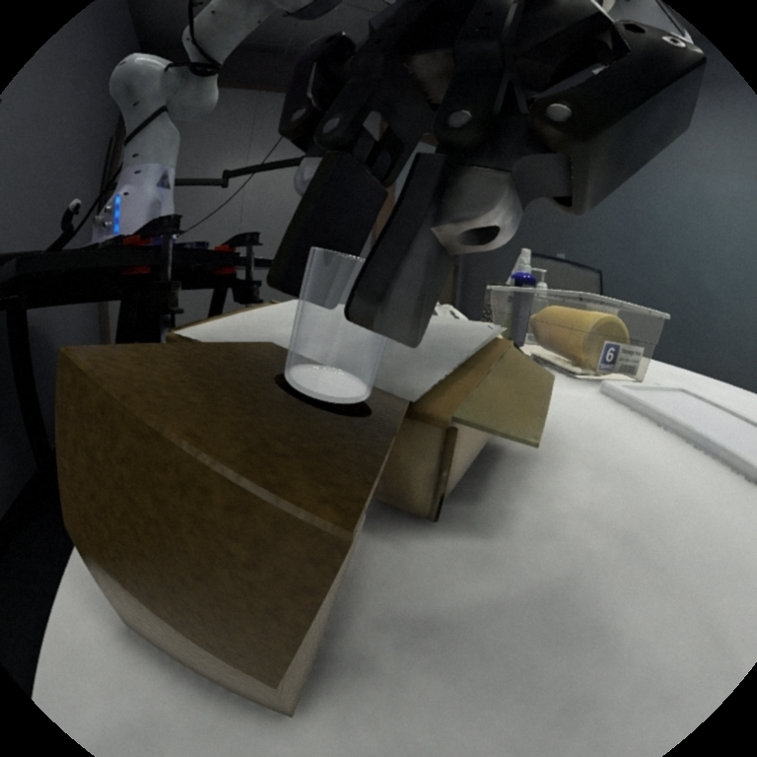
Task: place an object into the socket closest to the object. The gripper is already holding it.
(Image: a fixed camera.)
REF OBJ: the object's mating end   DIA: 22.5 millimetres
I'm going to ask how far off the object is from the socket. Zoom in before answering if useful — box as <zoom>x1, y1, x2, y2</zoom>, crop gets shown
<zoom>150, 220, 440, 510</zoom>
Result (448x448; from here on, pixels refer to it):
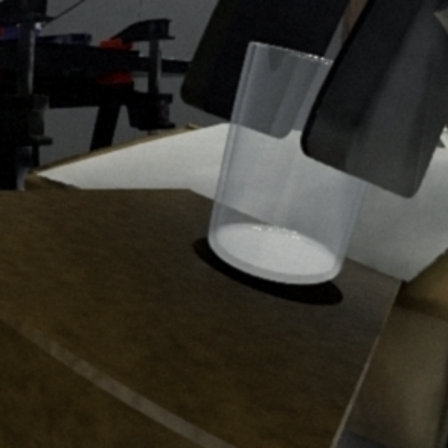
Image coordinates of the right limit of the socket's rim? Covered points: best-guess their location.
(343, 296)
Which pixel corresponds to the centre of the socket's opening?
(268, 268)
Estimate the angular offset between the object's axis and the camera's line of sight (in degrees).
69°
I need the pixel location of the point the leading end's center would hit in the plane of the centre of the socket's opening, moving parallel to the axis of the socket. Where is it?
(269, 268)
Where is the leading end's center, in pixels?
(274, 254)
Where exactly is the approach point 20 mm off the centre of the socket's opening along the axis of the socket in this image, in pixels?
(313, 151)
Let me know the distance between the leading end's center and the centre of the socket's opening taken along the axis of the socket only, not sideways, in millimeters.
2.5 mm
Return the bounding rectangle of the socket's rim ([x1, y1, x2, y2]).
[192, 237, 343, 305]
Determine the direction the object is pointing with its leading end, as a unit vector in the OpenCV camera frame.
[-0.28, 0.91, 0.31]
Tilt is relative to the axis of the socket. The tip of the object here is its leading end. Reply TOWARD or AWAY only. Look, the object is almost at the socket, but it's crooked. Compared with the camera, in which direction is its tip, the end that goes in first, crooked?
AWAY
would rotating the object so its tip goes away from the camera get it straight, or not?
no
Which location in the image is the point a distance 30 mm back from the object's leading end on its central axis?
(323, 68)
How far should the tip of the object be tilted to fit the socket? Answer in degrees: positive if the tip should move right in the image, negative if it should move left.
-6°
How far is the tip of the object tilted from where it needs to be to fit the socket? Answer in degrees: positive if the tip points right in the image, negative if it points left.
+6°
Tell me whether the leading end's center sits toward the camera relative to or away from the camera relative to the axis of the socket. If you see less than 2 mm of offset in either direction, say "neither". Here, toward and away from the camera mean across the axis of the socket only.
neither
